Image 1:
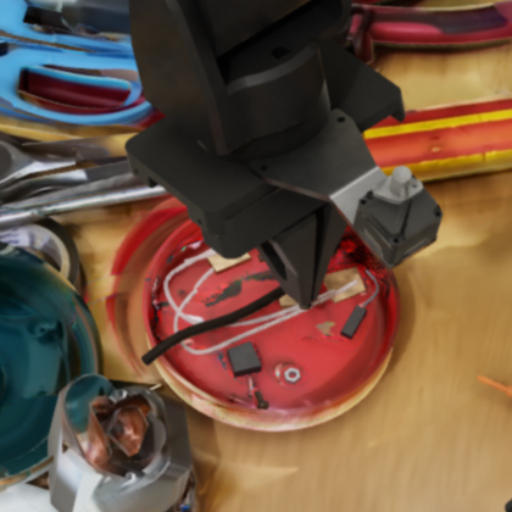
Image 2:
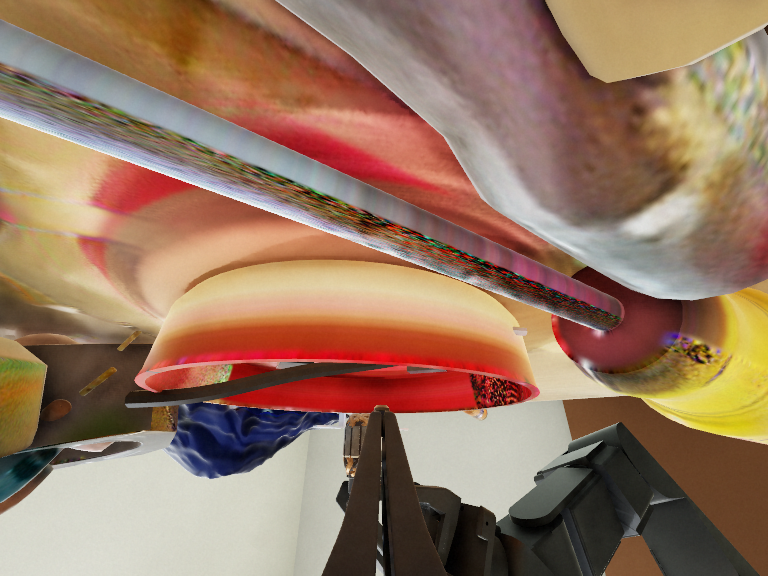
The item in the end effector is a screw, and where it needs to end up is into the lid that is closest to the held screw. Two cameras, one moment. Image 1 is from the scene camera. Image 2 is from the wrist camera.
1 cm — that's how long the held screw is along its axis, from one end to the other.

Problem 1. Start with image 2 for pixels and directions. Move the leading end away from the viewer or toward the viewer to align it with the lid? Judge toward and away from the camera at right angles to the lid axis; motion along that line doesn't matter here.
Toward

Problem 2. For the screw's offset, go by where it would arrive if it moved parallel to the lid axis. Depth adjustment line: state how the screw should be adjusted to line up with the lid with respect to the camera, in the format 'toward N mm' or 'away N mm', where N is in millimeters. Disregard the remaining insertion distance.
toward 9.8 mm
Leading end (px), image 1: [305, 306]
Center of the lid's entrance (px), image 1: [271, 304]
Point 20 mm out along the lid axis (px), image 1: [272, 279]
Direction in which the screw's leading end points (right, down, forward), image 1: [0.03, 0.55, 0.83]
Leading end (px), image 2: [381, 405]
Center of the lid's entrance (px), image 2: [349, 399]
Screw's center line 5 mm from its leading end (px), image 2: [381, 420]
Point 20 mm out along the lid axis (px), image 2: [345, 471]
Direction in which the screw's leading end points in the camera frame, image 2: [0.02, -0.86, 0.52]
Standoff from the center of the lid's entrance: 0.06 cm
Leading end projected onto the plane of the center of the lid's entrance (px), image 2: [381, 403]
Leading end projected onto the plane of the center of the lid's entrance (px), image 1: [305, 307]

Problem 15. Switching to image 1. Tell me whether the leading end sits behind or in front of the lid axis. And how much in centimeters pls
In front, 0.03 cm
